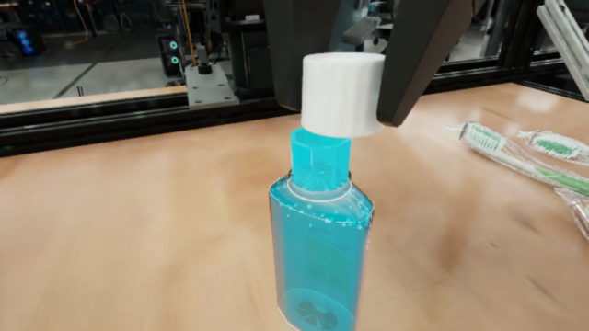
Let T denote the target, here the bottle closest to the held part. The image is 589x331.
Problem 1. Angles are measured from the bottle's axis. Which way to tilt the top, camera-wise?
Toward the camera.
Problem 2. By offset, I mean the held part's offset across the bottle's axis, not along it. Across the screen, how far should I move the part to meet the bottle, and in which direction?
6.2 mm to the left
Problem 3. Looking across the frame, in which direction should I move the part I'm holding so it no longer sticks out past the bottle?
To the left.
